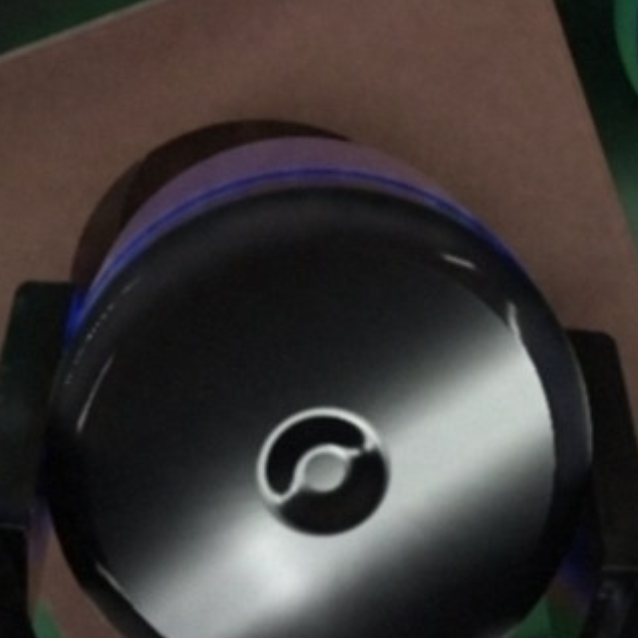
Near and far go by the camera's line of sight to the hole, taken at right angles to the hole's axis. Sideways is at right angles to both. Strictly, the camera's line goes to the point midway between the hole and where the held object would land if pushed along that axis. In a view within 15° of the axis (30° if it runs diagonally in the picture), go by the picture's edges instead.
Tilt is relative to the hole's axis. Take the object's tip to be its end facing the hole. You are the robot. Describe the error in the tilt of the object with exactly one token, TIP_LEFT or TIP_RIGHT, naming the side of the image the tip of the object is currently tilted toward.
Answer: TIP_LEFT
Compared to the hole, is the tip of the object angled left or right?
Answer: Left.
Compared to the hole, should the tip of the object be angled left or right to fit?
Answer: Right.
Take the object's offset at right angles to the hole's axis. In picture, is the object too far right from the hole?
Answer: Yes
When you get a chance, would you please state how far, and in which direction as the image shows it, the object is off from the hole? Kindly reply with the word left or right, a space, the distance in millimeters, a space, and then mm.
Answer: right 6.4 mm
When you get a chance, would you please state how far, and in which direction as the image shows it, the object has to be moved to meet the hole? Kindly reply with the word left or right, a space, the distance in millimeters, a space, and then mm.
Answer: left 6.4 mm
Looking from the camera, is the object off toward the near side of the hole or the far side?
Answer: Near side
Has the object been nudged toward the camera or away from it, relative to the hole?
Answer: Toward it
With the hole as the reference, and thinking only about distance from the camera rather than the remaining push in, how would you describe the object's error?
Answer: Closer to the camera than the target
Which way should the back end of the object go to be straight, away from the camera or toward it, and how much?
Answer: Away from the camera, 8.3 degrees.
